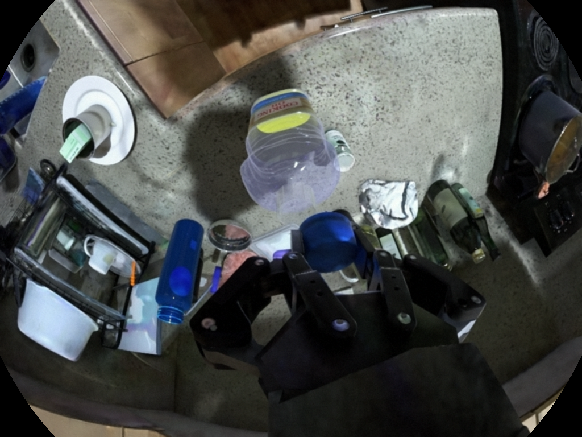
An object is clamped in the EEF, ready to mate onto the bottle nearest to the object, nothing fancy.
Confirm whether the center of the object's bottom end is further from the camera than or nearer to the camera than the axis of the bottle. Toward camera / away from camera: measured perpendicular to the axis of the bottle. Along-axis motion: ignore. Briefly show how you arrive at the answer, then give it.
Leading end at (324, 229), bottle at (297, 213)
Gap along the axis ≈ 28.1 mm
Pushed straight on, it lands at (319, 204)
Its miss has a component of 5.3 px nearer to the camera
Scale that way ≈ 0.8 px/mm
Offset = 5.3 / 0.8 = 6.6 mm
So: nearer
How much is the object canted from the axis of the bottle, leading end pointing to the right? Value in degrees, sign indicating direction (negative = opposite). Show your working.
Leading end at (324, 229)
20 mm back along its center line: (328, 251)
If it were straight, that would be at (329, 251)
The difference has a component of 0.3 px to the left
At about 1.39 px/mm, that's 0.3 / 1.39 = 0.2 mm
Its rear end leans asin(0.2 / 20) = 1° that way, so its leading end points to the right
So: 1
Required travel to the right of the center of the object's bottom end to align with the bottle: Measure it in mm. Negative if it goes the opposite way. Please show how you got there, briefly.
Leading end at (324, 229), bottle at (297, 213)
Gap along the axis ≈ 28.1 mm
Pushed straight on, it lands at (319, 204)
Its miss has a component of 23.1 px to the right
Scale that way ≈ 1.15 px/mm
Offset = 23.1 / 1.15 = 20.1 mm
So: -20.1
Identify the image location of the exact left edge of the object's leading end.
(297, 234)
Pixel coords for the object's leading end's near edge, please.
(322, 211)
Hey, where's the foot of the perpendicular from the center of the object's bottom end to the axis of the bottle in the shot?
(300, 239)
